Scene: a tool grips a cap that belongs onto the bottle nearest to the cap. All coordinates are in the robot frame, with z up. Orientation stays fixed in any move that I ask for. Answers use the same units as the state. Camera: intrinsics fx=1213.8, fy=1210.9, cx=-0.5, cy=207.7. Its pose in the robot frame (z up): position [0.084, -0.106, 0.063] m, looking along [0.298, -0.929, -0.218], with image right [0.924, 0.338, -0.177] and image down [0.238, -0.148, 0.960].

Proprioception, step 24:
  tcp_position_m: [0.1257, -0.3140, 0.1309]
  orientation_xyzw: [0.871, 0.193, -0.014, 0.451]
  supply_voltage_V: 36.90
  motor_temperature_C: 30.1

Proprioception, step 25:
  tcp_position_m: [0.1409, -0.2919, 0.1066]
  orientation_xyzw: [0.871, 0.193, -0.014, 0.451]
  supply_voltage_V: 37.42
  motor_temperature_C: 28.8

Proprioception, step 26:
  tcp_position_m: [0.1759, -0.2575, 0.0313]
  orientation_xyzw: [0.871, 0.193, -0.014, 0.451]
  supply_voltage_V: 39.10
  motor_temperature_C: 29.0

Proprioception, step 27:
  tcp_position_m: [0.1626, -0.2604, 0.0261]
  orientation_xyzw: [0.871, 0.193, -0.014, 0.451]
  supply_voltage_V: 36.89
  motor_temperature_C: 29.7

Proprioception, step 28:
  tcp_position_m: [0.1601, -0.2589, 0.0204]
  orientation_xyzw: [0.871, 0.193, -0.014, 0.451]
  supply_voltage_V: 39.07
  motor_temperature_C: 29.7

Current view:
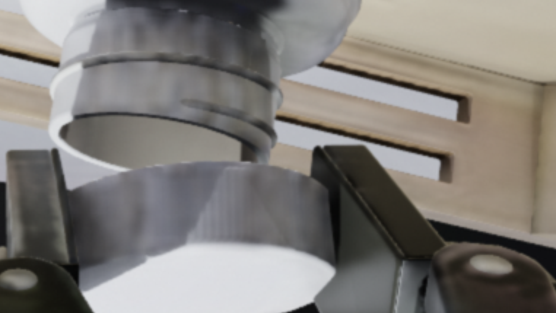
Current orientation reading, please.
[0.871, 0.193, -0.014, 0.451]
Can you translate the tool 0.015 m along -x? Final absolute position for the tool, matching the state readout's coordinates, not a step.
[0.1451, -0.2589, 0.0204]
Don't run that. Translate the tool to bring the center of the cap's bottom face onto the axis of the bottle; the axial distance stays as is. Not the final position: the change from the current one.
[0.0026, -0.0181, 0.0000]
